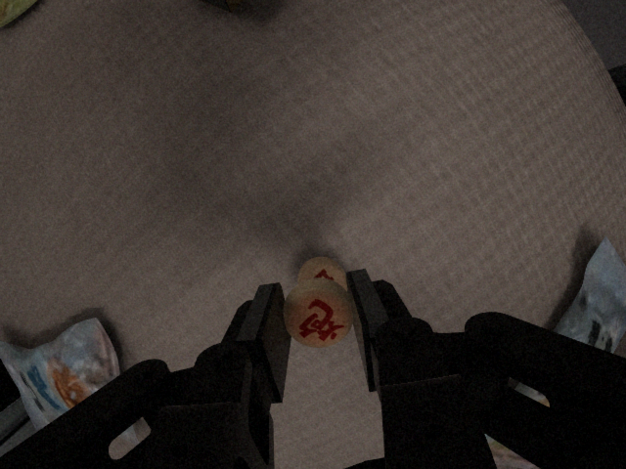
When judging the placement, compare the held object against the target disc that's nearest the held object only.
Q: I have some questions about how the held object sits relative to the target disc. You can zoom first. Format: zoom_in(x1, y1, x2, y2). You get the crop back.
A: zoom_in(250, 200, 390, 340)
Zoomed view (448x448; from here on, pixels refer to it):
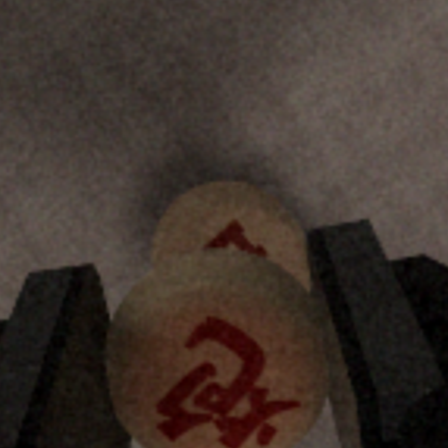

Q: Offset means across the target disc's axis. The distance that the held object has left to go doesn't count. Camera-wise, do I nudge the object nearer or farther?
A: farther

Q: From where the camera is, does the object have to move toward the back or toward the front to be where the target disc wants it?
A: back

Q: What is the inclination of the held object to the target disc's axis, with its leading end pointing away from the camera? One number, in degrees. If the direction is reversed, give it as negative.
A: -5.1

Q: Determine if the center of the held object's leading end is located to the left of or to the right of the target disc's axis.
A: Left
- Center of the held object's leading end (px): (217, 339)
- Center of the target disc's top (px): (233, 281)
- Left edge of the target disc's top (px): (155, 283)
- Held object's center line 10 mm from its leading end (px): (218, 382)
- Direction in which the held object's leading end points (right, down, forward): [0.01, -0.23, 0.97]
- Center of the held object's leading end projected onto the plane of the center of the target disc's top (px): (217, 251)
